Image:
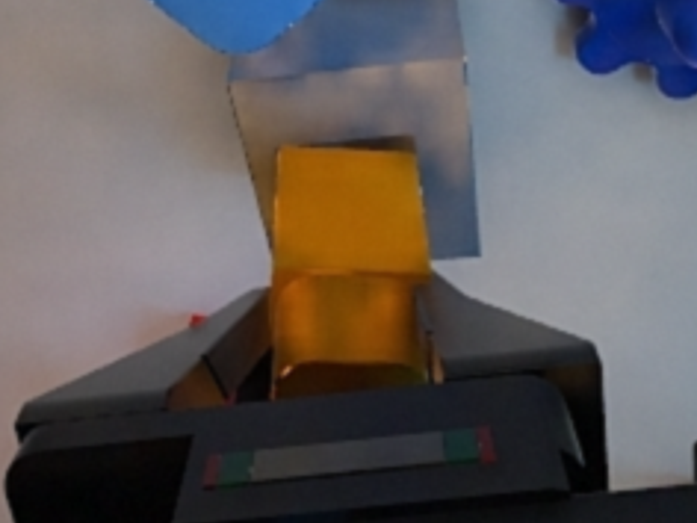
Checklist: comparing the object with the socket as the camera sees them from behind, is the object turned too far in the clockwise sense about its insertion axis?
Yes
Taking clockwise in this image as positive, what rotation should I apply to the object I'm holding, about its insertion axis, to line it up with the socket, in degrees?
-13°
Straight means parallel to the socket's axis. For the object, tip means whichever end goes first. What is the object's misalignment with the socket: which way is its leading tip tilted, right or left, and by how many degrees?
Left, 2 degrees
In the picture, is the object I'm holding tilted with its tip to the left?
Yes
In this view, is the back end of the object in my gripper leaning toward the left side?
No
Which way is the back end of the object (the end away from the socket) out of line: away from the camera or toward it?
Toward it
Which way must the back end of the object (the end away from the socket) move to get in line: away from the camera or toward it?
Away from the camera
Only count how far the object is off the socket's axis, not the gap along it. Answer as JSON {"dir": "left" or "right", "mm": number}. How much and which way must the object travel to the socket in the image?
{"dir": "right", "mm": 2.4}
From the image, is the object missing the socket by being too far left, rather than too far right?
Yes
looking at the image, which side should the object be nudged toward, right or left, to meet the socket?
right
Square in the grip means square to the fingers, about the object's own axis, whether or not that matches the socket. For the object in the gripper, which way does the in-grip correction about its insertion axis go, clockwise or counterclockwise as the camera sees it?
counterclockwise
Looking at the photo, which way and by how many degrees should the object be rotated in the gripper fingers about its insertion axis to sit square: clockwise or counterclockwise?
counterclockwise, 12°
